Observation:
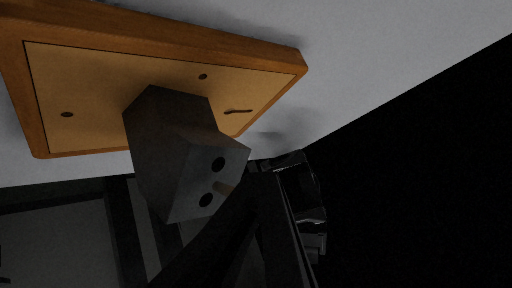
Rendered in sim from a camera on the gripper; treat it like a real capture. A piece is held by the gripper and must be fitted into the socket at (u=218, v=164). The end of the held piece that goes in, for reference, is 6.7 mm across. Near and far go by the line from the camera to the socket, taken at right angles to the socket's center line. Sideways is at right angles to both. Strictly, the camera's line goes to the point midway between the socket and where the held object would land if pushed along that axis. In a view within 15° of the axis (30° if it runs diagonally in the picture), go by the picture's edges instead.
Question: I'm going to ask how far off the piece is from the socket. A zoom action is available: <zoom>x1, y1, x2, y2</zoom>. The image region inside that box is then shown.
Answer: <zoom>160, 130, 260, 230</zoom>
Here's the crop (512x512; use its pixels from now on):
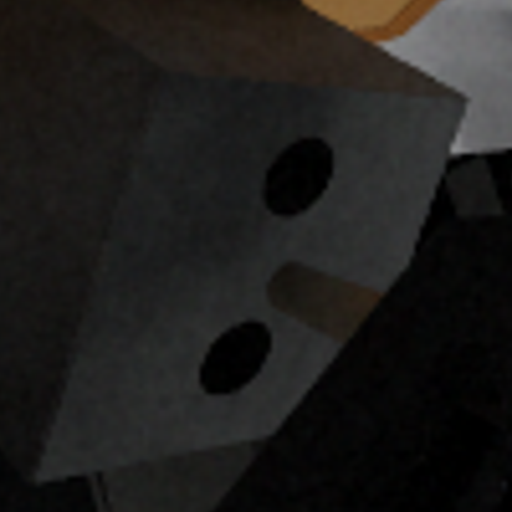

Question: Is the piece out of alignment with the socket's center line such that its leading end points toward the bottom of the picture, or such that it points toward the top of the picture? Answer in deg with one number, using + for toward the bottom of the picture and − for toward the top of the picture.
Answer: 11
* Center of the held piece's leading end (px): (285, 285)
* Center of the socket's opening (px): (299, 177)
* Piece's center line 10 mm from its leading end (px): (355, 316)
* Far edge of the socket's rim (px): (321, 195)

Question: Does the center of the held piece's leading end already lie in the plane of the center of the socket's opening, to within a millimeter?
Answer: No
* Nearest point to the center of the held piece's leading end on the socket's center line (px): (337, 204)
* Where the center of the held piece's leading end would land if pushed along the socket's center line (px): (248, 256)
